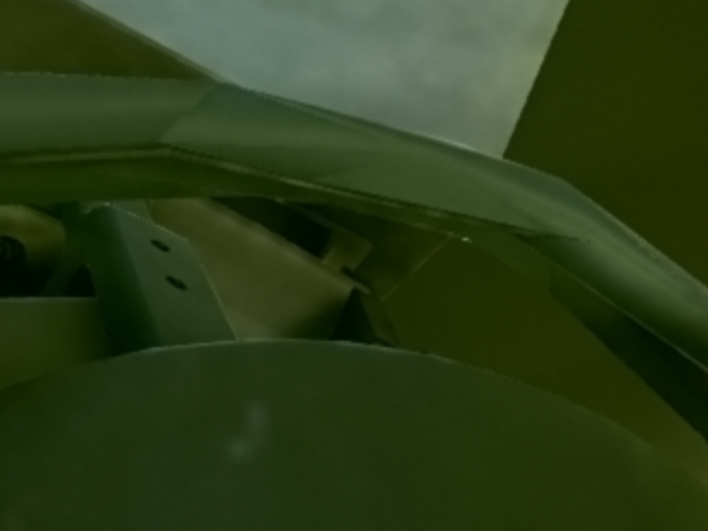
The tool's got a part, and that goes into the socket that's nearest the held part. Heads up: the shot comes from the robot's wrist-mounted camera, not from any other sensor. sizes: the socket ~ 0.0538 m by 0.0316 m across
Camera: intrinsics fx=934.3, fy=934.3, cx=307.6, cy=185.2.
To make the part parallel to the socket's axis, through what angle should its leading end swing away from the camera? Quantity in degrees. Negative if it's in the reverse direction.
3

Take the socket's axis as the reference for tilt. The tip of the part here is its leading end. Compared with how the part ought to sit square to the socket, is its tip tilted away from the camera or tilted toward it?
Toward it

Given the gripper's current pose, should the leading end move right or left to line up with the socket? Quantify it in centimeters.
1.0 cm left

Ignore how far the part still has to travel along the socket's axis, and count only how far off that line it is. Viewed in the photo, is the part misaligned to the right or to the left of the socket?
Right

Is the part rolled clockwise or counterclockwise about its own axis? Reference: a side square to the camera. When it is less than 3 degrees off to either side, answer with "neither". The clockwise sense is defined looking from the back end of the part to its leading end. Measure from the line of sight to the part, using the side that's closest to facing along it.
clockwise

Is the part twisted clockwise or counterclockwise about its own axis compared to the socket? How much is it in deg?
11 degrees clockwise

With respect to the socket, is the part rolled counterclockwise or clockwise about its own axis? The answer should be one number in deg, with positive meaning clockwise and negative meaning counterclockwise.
11

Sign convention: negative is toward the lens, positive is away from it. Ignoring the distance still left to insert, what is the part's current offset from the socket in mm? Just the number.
-18

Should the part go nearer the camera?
No

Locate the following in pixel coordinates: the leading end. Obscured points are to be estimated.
[245, 237]

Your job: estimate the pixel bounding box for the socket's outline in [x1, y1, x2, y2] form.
[97, 105, 341, 279]

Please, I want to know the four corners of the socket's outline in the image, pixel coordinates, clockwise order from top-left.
[97, 105], [341, 235], [308, 279], [97, 167]

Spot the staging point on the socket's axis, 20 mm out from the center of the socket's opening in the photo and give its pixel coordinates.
[164, 279]

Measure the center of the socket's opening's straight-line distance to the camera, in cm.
19.8 cm

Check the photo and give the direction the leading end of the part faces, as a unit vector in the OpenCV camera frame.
[0.42, -0.83, 0.38]

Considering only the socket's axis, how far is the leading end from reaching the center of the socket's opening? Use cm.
1.0 cm

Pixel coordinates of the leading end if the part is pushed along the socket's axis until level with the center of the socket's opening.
[269, 193]
